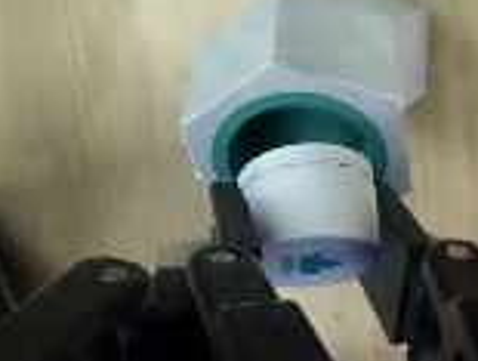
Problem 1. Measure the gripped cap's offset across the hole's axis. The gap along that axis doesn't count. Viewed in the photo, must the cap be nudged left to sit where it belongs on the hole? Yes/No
Yes
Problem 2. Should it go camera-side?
No.
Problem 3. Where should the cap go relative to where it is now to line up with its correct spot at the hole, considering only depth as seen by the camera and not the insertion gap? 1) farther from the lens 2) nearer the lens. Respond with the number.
1
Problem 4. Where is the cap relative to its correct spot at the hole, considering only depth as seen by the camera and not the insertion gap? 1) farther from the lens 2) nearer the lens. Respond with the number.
2
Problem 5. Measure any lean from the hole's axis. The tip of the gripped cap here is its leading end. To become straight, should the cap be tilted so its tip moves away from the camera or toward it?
It should be tilted so its tip moves away from the camera.
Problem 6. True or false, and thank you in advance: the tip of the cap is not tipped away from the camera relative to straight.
True
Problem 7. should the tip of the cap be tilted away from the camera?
yes
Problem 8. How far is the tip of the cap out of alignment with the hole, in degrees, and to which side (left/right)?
7 degrees, left
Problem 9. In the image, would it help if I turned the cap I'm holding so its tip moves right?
Yes
